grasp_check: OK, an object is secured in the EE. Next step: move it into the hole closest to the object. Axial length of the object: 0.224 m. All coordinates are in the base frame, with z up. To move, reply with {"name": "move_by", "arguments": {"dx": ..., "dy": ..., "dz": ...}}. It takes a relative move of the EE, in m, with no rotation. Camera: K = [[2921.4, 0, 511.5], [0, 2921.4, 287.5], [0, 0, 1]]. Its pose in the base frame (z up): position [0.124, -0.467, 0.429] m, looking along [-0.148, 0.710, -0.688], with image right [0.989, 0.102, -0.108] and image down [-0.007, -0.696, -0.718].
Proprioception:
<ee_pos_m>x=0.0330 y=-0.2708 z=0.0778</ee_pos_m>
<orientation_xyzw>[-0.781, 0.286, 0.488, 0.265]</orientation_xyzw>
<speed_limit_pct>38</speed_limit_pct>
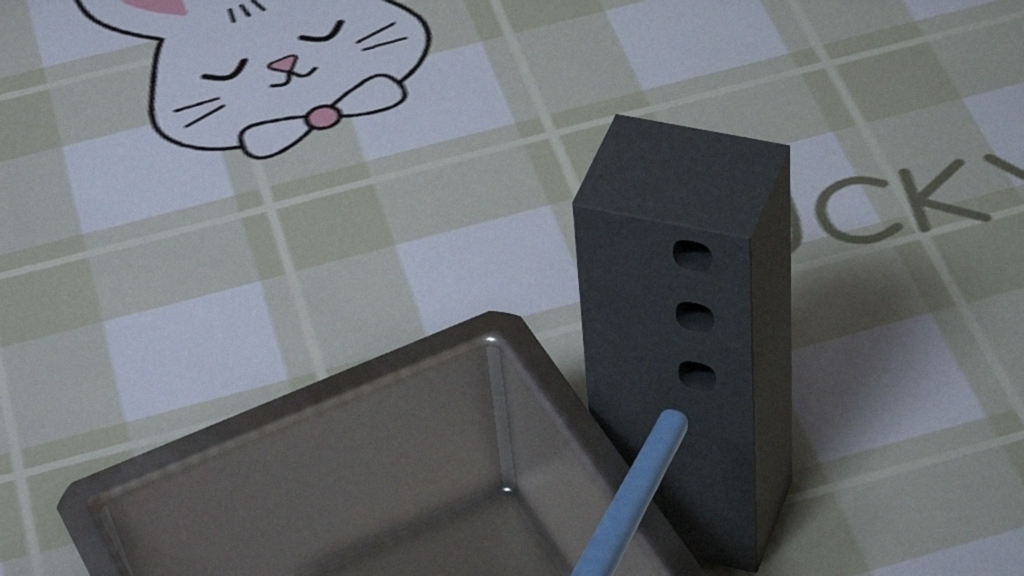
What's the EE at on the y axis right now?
-0.2708 m
